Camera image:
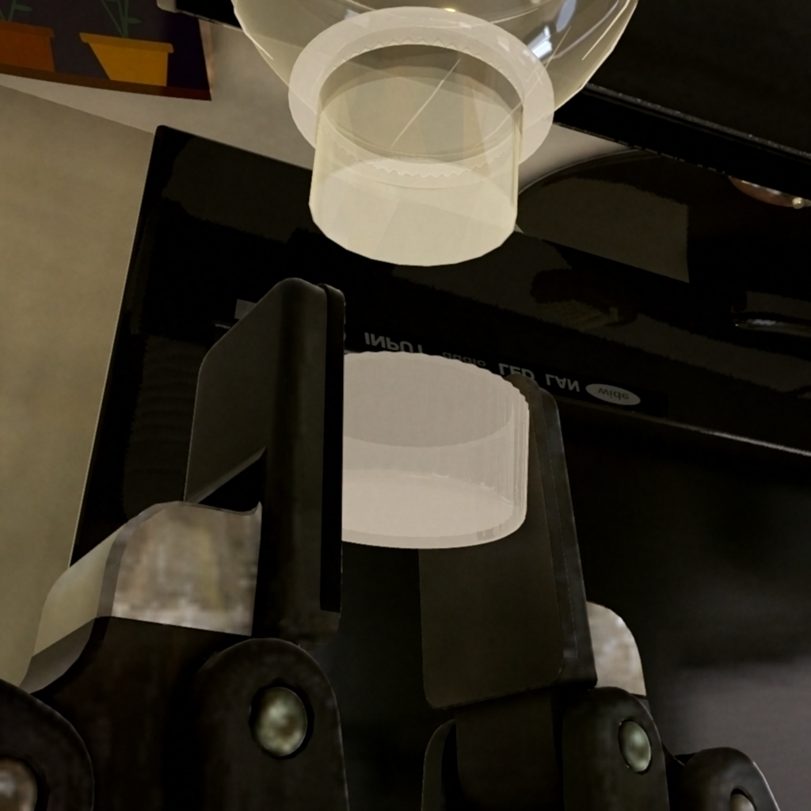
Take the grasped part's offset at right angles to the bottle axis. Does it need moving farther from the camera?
No.
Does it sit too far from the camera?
Yes.
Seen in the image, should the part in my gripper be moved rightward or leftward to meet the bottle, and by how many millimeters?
Leftward, 1 mm
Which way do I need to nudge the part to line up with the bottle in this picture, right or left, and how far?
Left, 1 mm
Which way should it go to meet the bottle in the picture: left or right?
Left
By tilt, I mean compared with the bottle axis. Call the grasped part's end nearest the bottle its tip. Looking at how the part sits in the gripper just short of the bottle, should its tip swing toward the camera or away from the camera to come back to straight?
Its tip should swing 7° toward the camera.
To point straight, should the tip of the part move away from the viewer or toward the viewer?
toward
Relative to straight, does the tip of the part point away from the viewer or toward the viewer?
away
